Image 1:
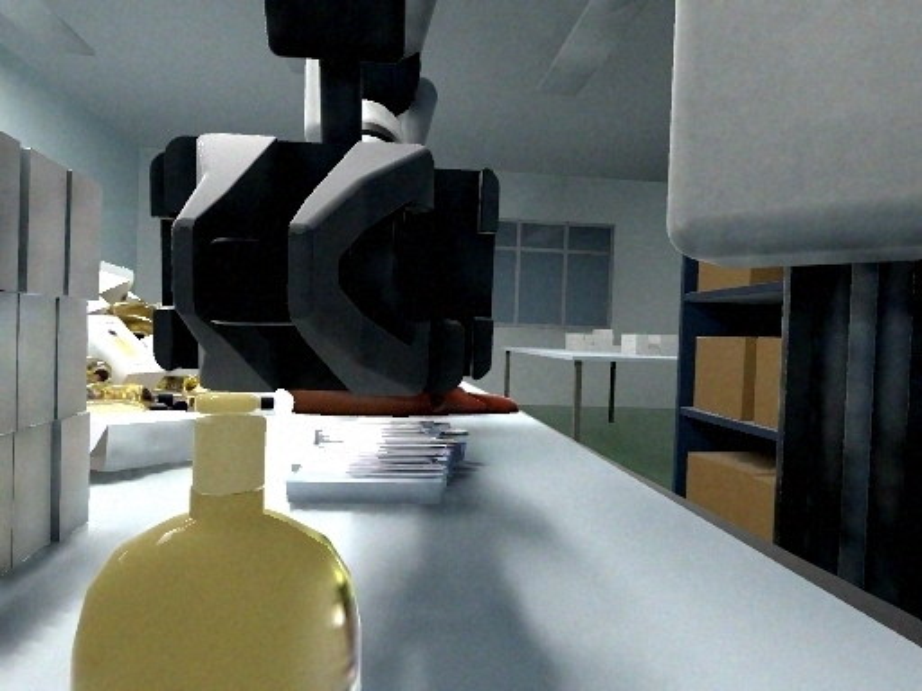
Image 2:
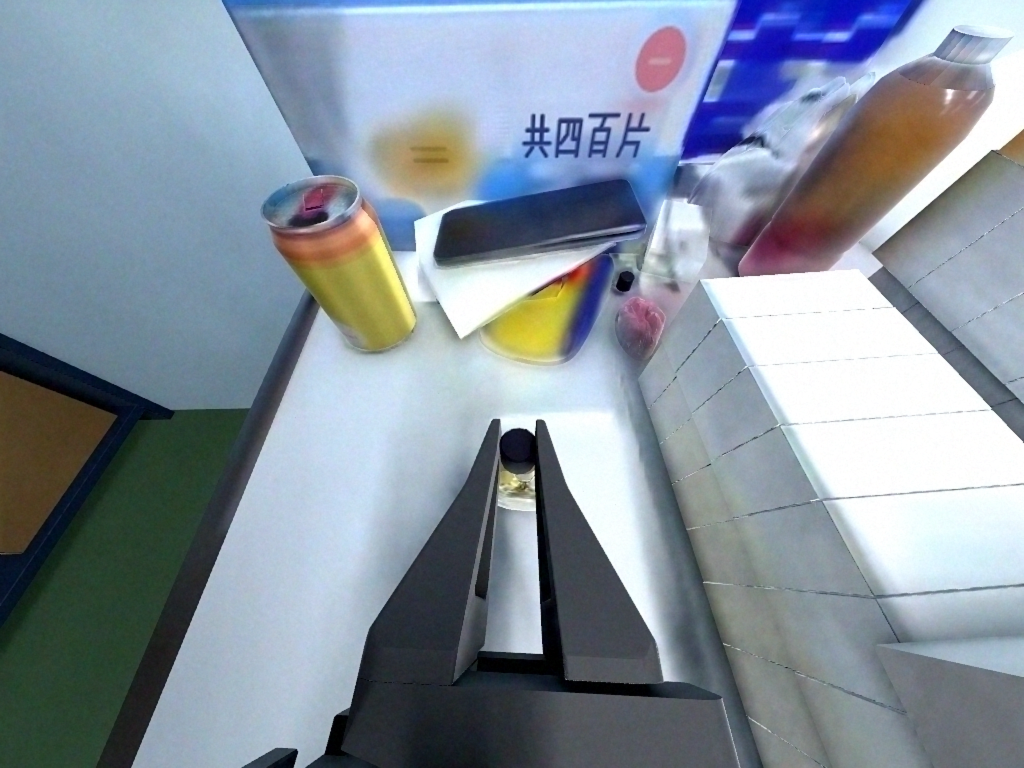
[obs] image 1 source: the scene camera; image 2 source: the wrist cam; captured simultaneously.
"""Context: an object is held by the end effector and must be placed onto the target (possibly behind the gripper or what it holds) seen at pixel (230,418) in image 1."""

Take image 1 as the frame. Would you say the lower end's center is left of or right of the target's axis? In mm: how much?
Right, 3.6 mm
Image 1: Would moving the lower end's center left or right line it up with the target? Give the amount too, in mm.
Left, 3.6 mm
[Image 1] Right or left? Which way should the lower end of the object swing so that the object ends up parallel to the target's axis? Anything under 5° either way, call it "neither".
neither
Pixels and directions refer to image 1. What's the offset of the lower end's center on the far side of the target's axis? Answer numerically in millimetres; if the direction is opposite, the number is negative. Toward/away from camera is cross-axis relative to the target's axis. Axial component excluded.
2.0
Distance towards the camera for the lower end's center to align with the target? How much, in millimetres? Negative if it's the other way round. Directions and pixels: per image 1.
2.0
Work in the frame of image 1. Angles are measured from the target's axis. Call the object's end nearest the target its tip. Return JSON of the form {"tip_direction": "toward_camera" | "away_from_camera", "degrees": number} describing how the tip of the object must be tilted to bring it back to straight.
{"tip_direction": "toward_camera", "degrees": 4}
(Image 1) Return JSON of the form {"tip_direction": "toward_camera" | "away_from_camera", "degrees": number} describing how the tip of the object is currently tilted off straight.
{"tip_direction": "away_from_camera", "degrees": 4}
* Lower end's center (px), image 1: (255, 323)
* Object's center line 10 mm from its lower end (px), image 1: (256, 265)
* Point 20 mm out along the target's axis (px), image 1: (234, 300)
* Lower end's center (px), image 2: (518, 457)
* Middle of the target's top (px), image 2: (524, 462)
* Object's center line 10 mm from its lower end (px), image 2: (518, 447)
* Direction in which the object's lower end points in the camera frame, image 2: [0.02, 0.57, 0.82]
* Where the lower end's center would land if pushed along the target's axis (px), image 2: (518, 468)
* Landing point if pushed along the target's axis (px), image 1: (252, 416)
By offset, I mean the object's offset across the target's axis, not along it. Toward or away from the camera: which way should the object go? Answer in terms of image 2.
Away from the camera
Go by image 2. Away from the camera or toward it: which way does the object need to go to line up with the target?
away
